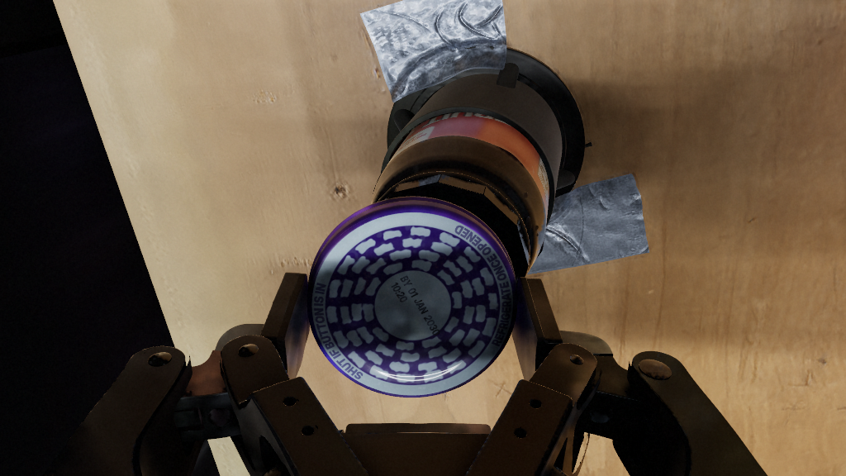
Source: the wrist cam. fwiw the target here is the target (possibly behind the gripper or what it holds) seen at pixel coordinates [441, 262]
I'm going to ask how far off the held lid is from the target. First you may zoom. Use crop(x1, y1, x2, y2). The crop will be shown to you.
crop(220, 106, 590, 476)
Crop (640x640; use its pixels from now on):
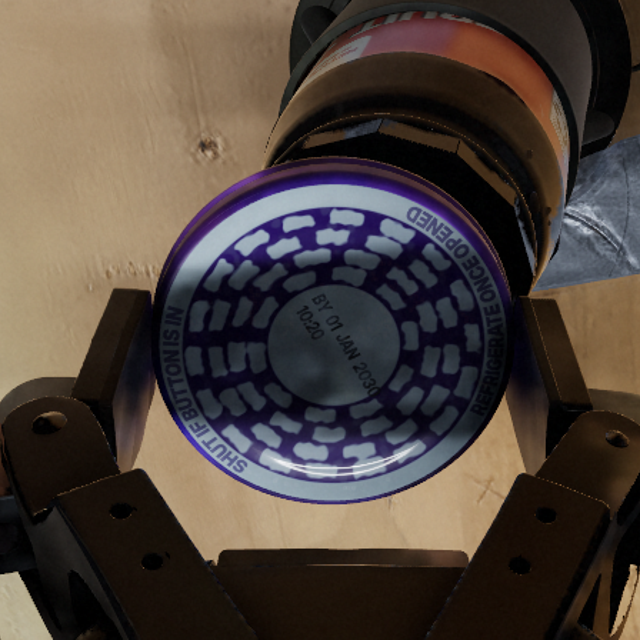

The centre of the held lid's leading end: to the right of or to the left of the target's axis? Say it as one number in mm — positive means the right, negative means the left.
-5.1

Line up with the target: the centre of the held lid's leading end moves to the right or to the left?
right

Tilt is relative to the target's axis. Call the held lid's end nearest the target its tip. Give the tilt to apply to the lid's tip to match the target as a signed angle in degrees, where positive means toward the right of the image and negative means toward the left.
+10.0°

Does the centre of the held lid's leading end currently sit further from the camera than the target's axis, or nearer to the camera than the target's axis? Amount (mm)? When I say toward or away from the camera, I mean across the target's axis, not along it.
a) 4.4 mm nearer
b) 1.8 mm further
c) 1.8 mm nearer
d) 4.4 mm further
b

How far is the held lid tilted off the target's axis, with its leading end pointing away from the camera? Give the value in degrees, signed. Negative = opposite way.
11.2

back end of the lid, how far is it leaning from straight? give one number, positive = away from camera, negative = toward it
-11.2°
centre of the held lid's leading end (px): [333, 329]
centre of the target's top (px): [383, 270]
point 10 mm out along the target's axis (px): [374, 294]

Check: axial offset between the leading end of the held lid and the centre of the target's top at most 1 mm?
no
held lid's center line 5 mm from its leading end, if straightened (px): [327, 343]
